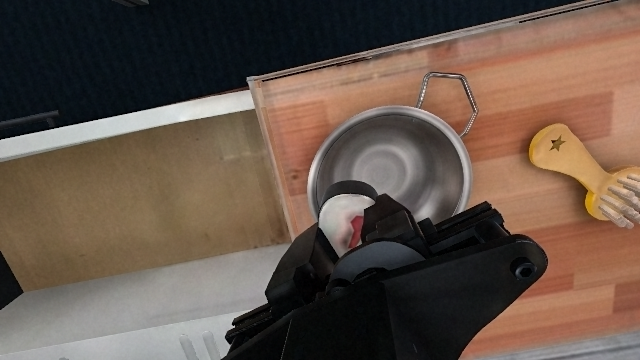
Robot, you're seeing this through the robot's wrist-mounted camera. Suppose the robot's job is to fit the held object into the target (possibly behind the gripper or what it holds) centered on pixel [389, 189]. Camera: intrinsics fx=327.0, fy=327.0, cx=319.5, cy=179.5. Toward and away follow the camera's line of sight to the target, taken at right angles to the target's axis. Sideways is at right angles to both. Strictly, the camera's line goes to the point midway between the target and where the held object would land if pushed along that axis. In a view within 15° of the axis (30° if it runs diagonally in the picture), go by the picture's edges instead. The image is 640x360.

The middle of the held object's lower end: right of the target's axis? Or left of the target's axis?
left
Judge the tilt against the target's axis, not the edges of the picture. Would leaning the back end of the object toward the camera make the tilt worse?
Yes
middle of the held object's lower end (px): (352, 212)
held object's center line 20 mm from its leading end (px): (352, 230)
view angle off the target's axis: 23.7 deg
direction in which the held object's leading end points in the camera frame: [0.09, -0.28, 0.95]
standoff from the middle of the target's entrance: 29 mm
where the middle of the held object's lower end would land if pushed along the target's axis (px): (346, 192)
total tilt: 7.2 deg
